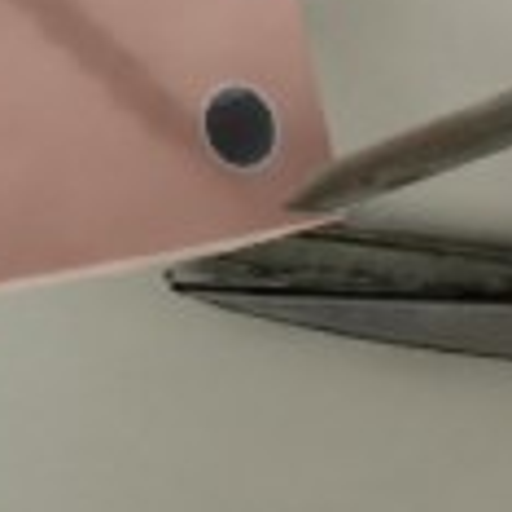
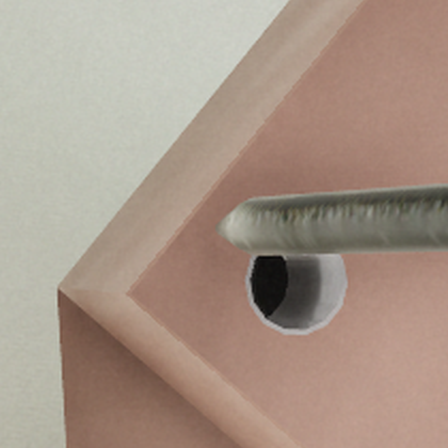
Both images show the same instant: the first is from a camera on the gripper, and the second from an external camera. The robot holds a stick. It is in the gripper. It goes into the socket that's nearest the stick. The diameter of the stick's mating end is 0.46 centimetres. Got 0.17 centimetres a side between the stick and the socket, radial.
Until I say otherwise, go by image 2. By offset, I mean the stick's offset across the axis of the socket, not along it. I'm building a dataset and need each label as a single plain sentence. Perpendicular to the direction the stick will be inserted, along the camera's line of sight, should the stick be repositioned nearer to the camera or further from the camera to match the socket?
It should be repositioned further from the camera.
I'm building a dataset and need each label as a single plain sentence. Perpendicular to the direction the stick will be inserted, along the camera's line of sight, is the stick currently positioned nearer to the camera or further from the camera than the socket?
It is positioned nearer to the camera.
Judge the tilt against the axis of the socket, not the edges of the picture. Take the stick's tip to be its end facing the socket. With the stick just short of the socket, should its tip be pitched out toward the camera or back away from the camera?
Back away from the camera
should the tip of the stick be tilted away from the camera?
yes
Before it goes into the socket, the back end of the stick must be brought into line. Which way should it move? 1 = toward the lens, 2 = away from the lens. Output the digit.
1
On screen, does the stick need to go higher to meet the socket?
No
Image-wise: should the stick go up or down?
Down
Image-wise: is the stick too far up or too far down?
Too far up
